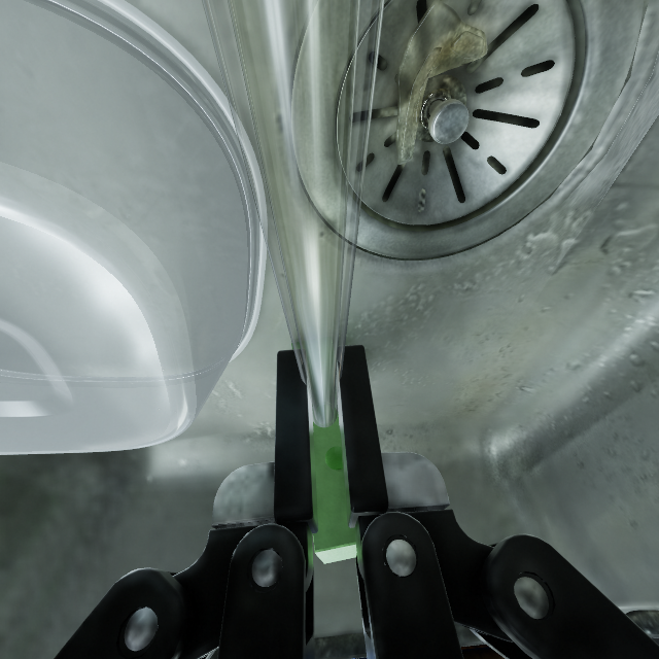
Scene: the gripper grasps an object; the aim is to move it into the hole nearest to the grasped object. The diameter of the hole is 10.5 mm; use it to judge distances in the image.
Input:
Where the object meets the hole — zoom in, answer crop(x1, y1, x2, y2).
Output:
crop(220, 320, 410, 510)
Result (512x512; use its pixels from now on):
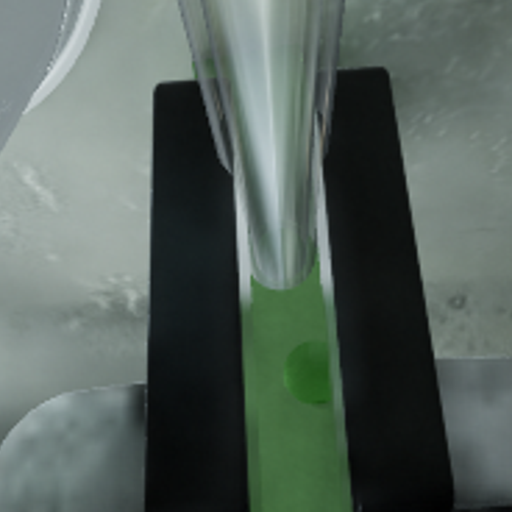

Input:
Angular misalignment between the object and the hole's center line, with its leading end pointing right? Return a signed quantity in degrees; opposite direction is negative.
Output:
-2

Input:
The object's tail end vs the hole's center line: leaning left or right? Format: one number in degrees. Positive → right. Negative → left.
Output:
2

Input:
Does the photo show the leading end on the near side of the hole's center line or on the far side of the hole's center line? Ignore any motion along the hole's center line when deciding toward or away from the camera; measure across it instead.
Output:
far side

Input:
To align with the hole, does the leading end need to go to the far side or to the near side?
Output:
near side

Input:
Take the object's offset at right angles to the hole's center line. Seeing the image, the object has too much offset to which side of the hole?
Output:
The left

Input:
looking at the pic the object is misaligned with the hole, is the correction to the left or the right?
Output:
to the right

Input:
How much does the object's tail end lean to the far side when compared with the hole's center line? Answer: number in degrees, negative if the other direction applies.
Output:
-15
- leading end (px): (280, 254)
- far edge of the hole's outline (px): (309, 341)
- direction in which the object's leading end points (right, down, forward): [0.00, 0.43, 0.90]
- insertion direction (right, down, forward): [0.07, 0.65, 0.76]
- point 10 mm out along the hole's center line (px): (311, 350)
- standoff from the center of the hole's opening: 34.0 mm
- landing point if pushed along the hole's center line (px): (297, 344)
